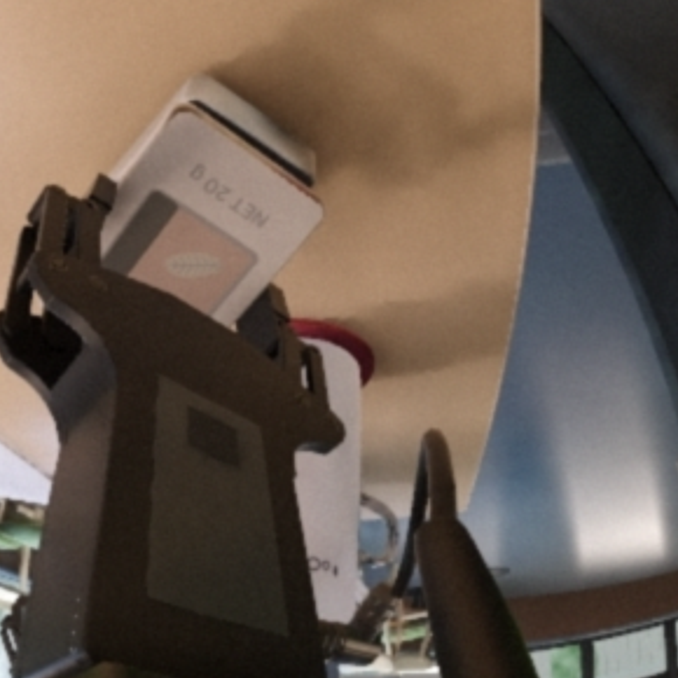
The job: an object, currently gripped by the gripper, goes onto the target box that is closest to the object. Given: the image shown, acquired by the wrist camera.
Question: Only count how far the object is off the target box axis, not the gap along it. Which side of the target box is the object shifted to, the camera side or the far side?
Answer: The camera side, 6.2 mm.

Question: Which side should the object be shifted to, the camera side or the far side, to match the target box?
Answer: The far side, 6.2 mm.

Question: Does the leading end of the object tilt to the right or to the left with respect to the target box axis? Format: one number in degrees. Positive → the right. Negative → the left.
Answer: -6

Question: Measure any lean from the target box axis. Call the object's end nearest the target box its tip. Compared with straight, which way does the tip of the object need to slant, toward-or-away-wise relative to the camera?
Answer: Toward the camera

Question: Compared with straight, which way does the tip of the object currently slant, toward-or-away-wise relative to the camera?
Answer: Away from the camera

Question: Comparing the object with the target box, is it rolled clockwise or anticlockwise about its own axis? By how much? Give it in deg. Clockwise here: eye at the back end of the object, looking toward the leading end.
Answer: 0°
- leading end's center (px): (177, 249)
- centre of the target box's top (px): (187, 208)
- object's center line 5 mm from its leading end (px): (178, 256)
